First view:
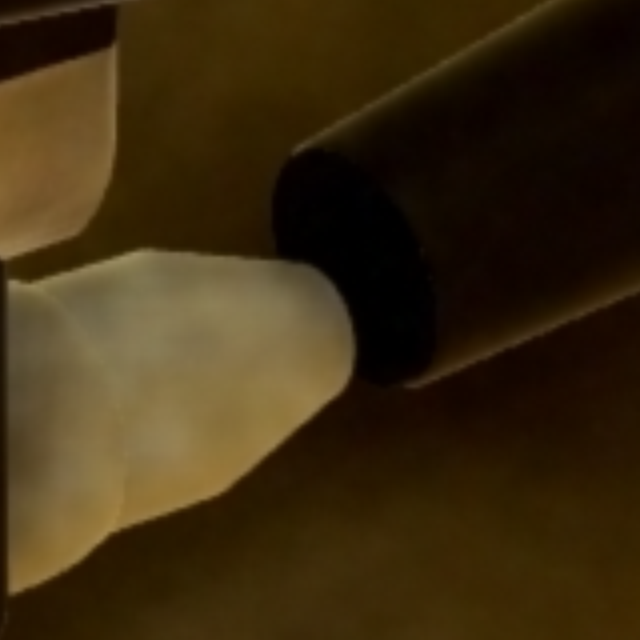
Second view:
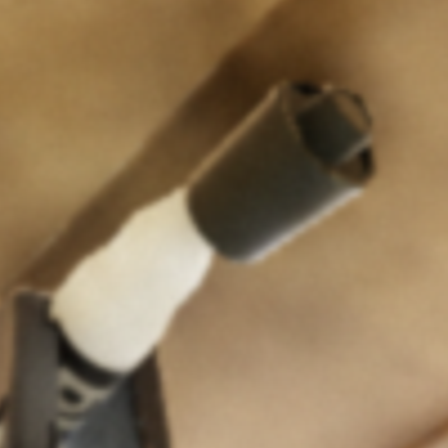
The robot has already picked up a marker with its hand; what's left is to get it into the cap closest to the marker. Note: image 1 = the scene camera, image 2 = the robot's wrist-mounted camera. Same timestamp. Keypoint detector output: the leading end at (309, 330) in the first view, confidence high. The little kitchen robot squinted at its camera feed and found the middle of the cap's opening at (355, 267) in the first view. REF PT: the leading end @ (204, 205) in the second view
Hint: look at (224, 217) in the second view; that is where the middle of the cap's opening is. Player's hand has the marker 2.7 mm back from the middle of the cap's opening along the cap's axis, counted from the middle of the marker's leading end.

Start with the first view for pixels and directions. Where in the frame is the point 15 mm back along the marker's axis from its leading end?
(101, 398)

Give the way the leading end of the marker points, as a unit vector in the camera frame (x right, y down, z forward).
[0.82, -0.32, 0.47]

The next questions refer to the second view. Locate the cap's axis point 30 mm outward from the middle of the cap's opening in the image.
(108, 315)

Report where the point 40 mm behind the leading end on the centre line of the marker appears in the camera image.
(61, 366)

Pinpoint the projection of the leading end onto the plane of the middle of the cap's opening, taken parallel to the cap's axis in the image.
(216, 195)

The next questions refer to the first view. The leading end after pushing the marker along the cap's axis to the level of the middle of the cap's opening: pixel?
(345, 312)

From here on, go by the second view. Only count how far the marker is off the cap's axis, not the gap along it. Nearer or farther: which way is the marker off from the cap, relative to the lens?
Farther

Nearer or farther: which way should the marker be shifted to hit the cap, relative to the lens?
Nearer

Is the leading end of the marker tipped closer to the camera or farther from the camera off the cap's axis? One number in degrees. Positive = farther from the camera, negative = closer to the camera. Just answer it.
+7

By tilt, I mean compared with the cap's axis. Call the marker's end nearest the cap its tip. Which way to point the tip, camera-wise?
Toward the camera.

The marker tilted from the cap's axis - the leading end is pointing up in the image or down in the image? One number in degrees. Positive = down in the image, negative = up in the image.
-7

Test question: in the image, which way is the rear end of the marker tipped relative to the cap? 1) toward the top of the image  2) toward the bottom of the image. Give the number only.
2

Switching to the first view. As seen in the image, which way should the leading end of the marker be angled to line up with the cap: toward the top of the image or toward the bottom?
top

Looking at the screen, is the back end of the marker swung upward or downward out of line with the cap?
upward
